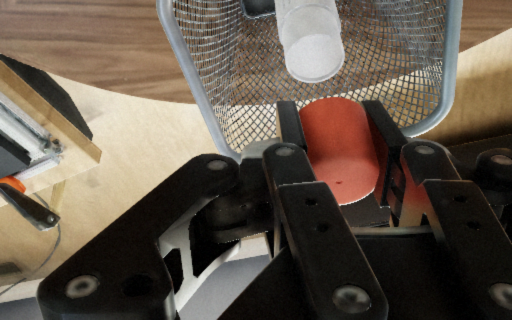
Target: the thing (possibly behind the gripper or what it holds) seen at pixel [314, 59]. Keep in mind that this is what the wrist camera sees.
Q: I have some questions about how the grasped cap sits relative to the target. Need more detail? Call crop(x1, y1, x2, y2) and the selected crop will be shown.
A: crop(200, 0, 440, 240)
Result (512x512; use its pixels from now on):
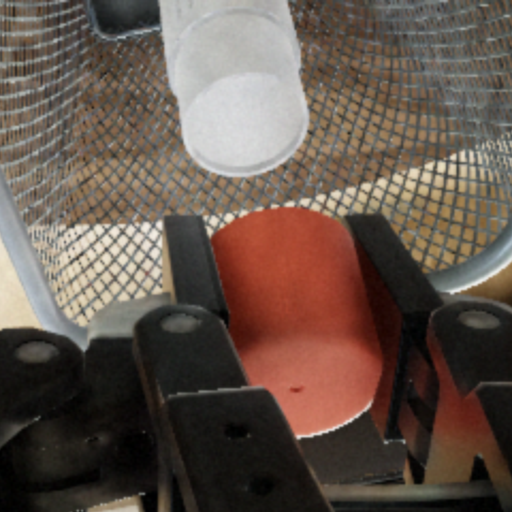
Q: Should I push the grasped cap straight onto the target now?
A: No. Shift the grasped cap 0.62 cm closer to the camera. Then push it straight on.
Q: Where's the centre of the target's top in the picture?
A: [245, 127]
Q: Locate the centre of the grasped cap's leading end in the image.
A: [275, 267]
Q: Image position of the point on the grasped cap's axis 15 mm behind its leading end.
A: [287, 334]
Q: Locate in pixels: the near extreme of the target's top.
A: [234, 74]
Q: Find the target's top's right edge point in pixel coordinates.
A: [308, 112]
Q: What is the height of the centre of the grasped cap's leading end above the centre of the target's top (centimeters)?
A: 3.07
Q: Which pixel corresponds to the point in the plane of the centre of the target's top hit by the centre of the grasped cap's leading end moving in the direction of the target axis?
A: [252, 153]
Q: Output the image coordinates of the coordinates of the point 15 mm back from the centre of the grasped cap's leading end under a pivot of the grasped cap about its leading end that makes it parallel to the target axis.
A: [288, 334]
